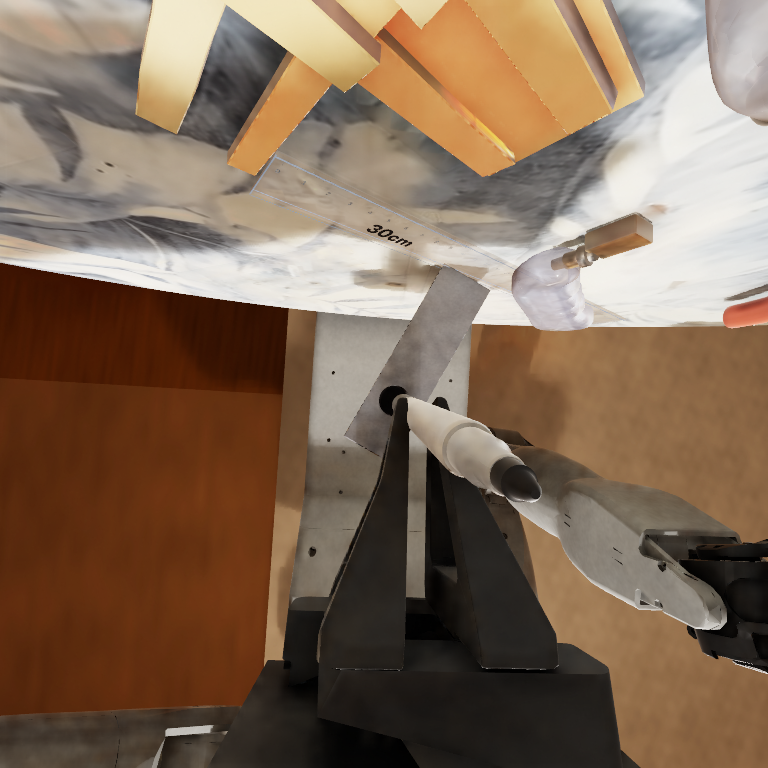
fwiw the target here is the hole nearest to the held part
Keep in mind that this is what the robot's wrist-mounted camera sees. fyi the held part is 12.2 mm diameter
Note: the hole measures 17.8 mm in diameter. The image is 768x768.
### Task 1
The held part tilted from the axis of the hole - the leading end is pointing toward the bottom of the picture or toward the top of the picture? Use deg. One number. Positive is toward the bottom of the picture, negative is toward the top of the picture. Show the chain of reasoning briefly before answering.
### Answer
Leading end at (402,405)
50 mm back along its center line: (416,414)
If it were straight, that would be at (414,409)
The difference has a component of 5.2 px toward the bottom of the picture
At about 2.5 px/mm, that's 5.2 / 2.5 = 2.1 mm
Its rear end leans asin(2.1 / 50) = 2° that way, so its leading end points toward the top of the picture
Answer: -2
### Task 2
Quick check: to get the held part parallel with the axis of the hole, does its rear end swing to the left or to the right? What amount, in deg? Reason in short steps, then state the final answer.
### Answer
Leading end at (402,405)
50 mm back along its center line: (416,414)
If it were straight, that would be at (414,409)
The difference has a component of 2.4 px to the right
At about 2.48 px/mm, that's 2.4 / 2.48 = 1.0 mm
Its rear end leans asin(1.0 / 50) = 1° that way, so its leading end points to the left
Answer: left, 1 degree
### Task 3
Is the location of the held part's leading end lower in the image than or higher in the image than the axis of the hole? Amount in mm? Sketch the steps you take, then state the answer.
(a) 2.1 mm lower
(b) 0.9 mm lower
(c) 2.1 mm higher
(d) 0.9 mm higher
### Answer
Leading end at (402,405), hole at (394,400)
Gap along the axis ≈ 10.5 mm
Pushed straight in, it lands at (401,404)
Its miss has a component of 3.6 px toward the bottom of the picture
Scale that way ≈ 1.73 px/mm
Offset = 3.6 / 1.73 = 2.1 mm
Answer: a
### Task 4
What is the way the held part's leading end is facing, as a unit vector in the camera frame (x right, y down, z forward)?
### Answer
[-0.06, -0.02, 1.00]
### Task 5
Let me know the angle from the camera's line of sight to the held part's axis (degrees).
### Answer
8 degrees
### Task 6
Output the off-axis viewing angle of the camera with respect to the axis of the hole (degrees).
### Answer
4 degrees
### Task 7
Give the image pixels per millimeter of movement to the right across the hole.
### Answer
1.7
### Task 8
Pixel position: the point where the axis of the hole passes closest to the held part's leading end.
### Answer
(395,401)
